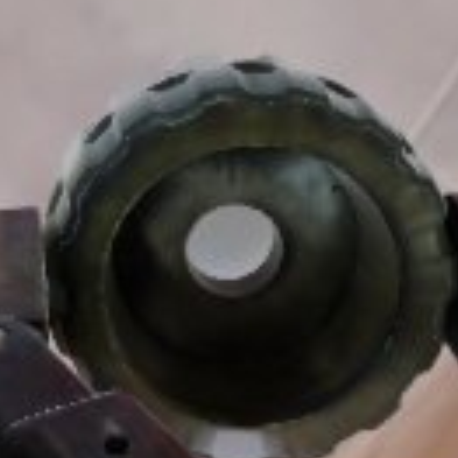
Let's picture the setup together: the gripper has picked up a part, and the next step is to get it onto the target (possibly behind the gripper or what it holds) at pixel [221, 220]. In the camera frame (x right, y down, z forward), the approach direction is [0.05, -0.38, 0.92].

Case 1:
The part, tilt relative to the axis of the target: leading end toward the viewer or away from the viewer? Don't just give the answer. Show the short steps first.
Leading end at (227, 234)
20 mm back along its center line: (242, 270)
If it were straight, that would be at (243, 286)
The difference has a component of 15.3 px toward the viewer
At about 6.03 px/mm, that's 15.3 / 6.03 = 2.5 mm
Its rear end leans asin(2.5 / 20) = 7° that way, so its leading end points away from the viewer
Final answer: Away
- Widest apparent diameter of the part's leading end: 370 px
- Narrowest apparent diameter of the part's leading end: 348 px
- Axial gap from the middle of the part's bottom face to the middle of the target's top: 6.6 mm
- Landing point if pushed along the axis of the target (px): (222, 219)
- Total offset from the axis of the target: 0.3 mm
